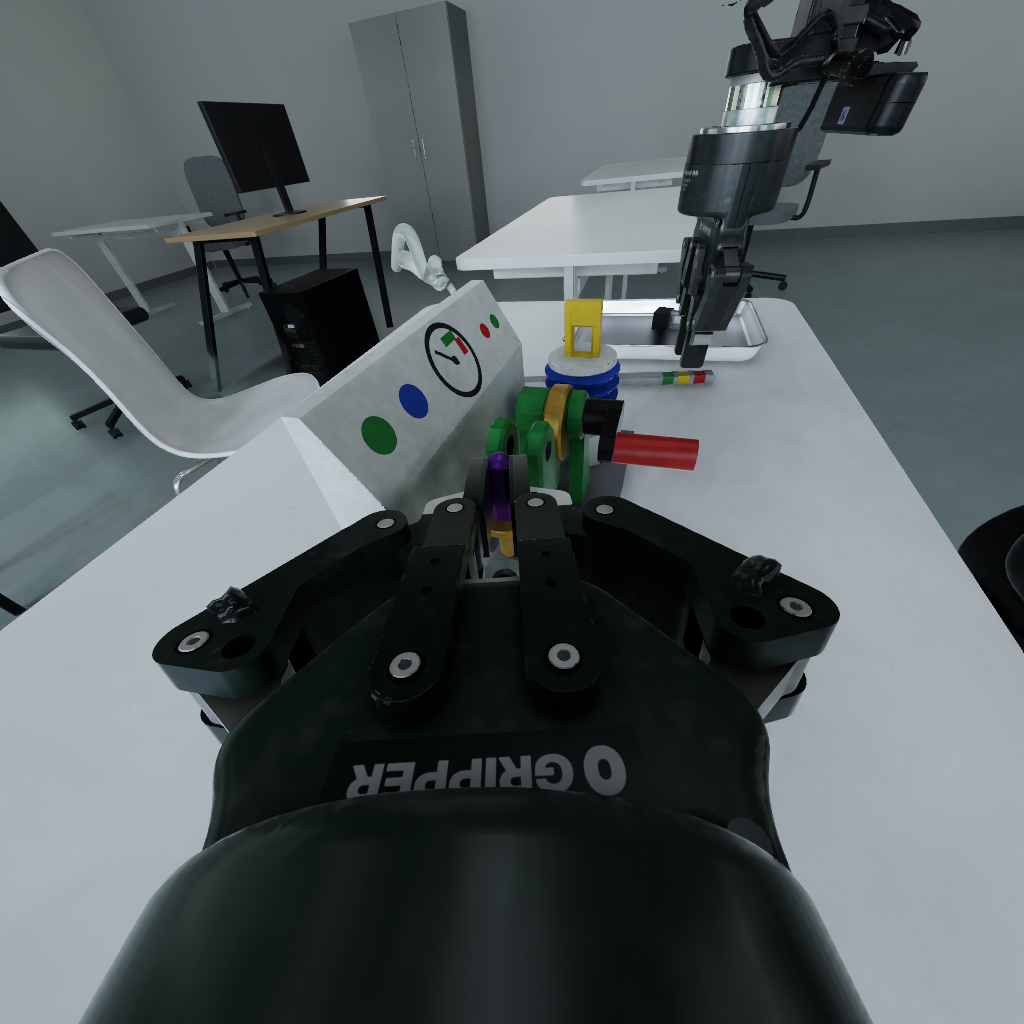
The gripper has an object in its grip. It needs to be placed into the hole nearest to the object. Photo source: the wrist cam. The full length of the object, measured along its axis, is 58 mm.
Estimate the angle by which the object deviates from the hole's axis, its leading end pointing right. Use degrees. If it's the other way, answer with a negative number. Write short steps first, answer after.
Leading end at (509, 552)
50 mm back along its center line: (500, 471)
If it were straight, that would be at (497, 469)
The difference has a component of 2.1 px right
At about 2.55 px/mm, that's 2.1 / 2.55 = 0.8 mm
Its back end leans asin(0.8 / 50) = 1° that way, so its leading end points left
Answer: -1

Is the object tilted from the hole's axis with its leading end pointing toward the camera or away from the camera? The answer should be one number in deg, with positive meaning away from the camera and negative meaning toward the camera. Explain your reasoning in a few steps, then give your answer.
If it were straight, the object would be seen about 41° from end-on
It's seen about 39° from end-on
Its back end leans 41 - 39 = 2° toward the camera, so its leading end points away from the camera
Answer: 2

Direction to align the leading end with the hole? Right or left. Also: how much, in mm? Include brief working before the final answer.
Leading end at (509, 552), hole at (504, 578)
Gap along the axis ≈ 11.4 mm
Pushed straight in, it lands at (511, 567)
Its miss has a component of 8.8 px right
Scale that way ≈ 2.03 px/mm
Offset = 8.8 / 2.03 = 4.3 mm
Answer: left, 4.3 mm

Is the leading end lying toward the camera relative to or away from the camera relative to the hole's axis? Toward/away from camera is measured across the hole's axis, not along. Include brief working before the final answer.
Leading end at (509, 552), hole at (504, 578)
Gap along the axis ≈ 11.4 mm
Pushed straight in, it lands at (511, 567)
Its miss has a component of 9.7 px away from the camera
Scale that way ≈ 1.6 px/mm
Offset = 9.7 / 1.6 = 6.1 mm
Answer: away
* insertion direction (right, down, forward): [0.09, 0.73, 0.68]
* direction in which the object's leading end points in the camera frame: [0.07, 0.71, 0.70]
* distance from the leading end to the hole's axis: 7.5 mm
